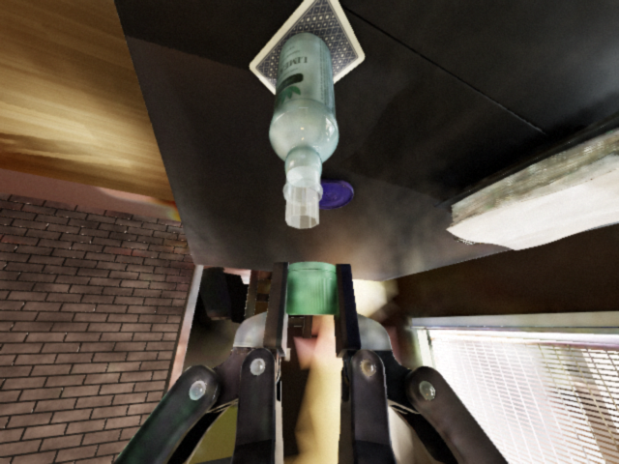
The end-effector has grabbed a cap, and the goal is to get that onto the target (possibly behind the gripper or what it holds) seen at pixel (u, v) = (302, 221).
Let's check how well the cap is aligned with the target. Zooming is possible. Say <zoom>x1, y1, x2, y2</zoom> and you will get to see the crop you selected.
<zoom>220, 130, 410, 320</zoom>
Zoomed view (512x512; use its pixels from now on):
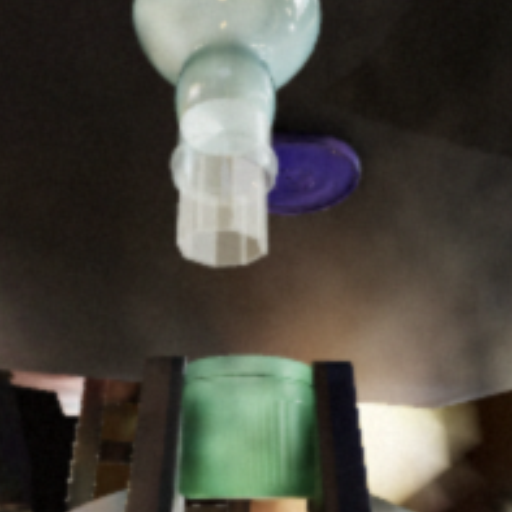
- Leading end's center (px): (247, 371)
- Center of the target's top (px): (222, 248)
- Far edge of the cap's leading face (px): (245, 384)
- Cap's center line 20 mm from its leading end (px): (246, 482)
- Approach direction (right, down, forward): [0.00, -0.92, 0.40]
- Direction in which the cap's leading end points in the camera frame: [0.01, -0.92, 0.39]
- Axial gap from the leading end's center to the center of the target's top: 30 mm
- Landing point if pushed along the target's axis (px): (247, 234)
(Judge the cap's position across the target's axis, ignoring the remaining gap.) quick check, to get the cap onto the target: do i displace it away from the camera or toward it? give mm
away from the camera, 7 mm
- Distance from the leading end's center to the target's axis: 9 mm
